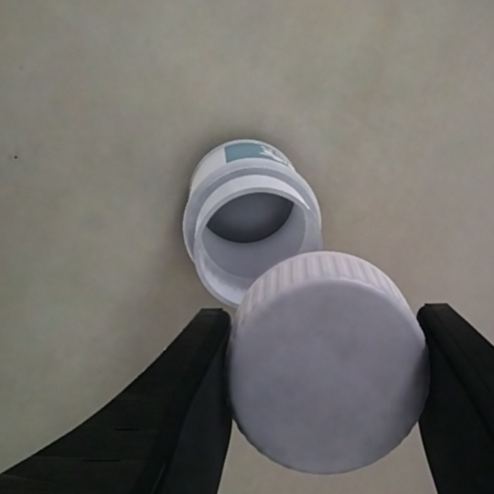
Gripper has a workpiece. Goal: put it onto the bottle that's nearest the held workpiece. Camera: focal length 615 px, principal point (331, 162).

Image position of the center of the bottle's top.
(259, 250)
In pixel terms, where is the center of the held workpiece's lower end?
(322, 339)
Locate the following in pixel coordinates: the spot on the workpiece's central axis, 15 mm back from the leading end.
(327, 371)
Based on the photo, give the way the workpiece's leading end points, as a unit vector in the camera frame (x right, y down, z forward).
[-0.07, -0.08, 0.99]
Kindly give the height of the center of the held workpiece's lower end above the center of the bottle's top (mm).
30 mm
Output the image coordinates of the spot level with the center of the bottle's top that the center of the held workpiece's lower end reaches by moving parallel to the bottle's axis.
(301, 286)
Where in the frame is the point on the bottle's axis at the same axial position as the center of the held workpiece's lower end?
(271, 296)
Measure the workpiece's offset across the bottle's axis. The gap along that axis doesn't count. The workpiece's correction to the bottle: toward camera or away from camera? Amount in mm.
Toward camera, 12 mm.
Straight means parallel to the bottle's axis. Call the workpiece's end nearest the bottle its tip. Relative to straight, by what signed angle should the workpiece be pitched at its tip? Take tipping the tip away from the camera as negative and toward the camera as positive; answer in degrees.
+6°
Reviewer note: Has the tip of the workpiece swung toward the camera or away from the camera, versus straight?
The tip has swung 6° away from the camera.
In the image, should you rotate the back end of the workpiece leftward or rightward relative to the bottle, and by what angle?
Rightward, 5°
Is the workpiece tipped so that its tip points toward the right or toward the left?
Its tip points toward the right.
